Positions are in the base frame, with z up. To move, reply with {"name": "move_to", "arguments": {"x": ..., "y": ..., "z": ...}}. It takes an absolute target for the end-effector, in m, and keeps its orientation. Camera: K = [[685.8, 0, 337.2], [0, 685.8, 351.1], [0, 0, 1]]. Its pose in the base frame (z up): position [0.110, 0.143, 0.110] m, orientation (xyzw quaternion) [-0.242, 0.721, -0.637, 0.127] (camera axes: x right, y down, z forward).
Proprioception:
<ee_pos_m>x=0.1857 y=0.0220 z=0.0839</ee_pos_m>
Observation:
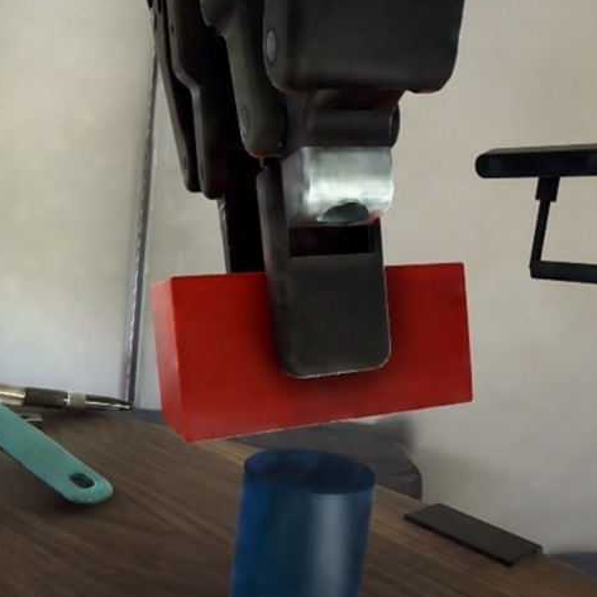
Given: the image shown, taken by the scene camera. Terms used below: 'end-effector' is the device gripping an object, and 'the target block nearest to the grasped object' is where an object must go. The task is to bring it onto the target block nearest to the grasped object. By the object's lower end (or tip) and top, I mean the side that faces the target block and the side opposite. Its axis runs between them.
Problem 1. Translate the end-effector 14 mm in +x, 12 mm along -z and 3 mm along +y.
{"name": "move_to", "arguments": {"x": 0.1997, "y": 0.0250, "z": 0.0719}}
